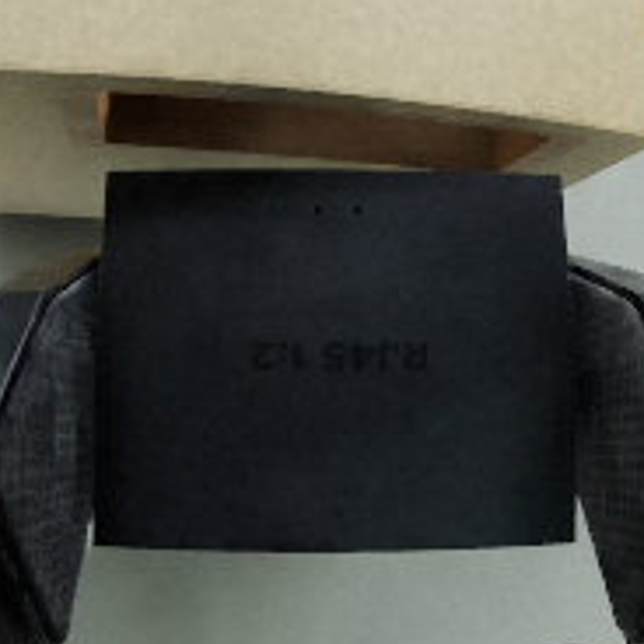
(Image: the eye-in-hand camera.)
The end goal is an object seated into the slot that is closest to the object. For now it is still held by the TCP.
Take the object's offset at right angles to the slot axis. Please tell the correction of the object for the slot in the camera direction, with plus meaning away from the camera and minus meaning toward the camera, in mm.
-2.6 mm
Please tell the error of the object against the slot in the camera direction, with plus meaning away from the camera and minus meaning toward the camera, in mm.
+2.6 mm
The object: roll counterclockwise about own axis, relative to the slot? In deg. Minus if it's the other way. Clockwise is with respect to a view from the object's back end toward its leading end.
10
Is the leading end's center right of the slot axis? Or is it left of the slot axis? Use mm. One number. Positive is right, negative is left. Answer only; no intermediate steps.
1.7
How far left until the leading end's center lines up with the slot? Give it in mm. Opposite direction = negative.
1.7
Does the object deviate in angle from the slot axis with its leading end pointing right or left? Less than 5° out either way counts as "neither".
neither
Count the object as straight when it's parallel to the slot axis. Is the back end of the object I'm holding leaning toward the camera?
Yes.
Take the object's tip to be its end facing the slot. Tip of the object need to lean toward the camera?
Yes
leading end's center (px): (333, 192)
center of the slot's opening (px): (322, 136)
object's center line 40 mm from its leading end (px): (334, 507)
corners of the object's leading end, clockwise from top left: (104, 169), (563, 173), (522, 216), (134, 213)
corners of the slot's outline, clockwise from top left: (95, 91), (554, 136), (493, 176), (104, 143)
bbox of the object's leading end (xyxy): [104, 169, 563, 216]
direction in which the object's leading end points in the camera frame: [0.01, -0.98, 0.19]
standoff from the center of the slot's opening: 6.8 mm
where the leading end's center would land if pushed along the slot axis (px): (334, 142)
